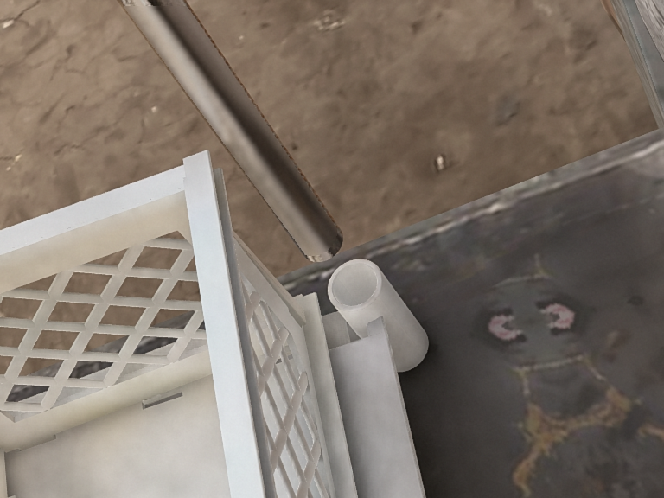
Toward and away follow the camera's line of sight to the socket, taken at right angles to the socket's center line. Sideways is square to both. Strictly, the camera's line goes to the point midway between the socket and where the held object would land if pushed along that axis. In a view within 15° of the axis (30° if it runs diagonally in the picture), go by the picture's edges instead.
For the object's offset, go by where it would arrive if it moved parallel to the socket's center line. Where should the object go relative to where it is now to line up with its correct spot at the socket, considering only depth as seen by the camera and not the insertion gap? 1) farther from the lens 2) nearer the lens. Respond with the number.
2
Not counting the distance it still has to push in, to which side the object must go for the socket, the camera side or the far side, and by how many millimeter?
To the camera side, 9.2 mm.
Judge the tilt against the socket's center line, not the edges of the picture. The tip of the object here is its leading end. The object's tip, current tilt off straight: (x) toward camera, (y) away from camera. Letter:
y
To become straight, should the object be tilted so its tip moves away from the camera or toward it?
It should be tilted so its tip moves toward the camera.
